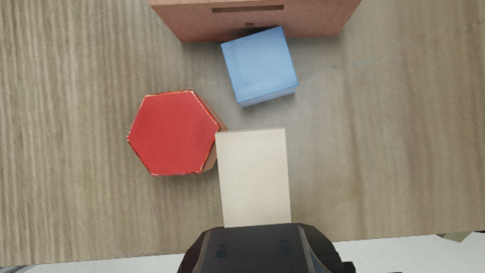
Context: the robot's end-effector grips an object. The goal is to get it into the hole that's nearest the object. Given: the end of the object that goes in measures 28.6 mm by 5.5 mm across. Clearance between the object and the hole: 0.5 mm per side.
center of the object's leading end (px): (249, 130)
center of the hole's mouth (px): (247, 8)
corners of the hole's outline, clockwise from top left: (210, 8), (284, 4), (283, 9), (212, 13)
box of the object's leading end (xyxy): [214, 126, 285, 134]
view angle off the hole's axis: 72.4°
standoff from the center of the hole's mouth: 50 mm
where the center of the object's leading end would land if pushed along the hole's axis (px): (246, 9)
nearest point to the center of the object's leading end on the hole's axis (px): (251, 130)
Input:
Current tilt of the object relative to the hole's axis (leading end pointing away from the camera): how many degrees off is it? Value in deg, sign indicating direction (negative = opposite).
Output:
-17.8
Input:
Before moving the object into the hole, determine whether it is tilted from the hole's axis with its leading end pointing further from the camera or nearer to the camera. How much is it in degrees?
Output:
nearer, 17.8°
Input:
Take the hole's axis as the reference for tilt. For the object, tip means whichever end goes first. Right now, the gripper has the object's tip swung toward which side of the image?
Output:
Left
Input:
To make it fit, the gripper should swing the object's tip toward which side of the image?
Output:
Right
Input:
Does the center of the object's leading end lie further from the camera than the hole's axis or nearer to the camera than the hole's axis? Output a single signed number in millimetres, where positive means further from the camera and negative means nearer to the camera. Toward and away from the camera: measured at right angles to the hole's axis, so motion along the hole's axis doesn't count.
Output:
0
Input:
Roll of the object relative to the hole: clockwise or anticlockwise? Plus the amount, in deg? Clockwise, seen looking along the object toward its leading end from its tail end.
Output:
clockwise, 0.5°
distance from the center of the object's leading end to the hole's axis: 1 mm
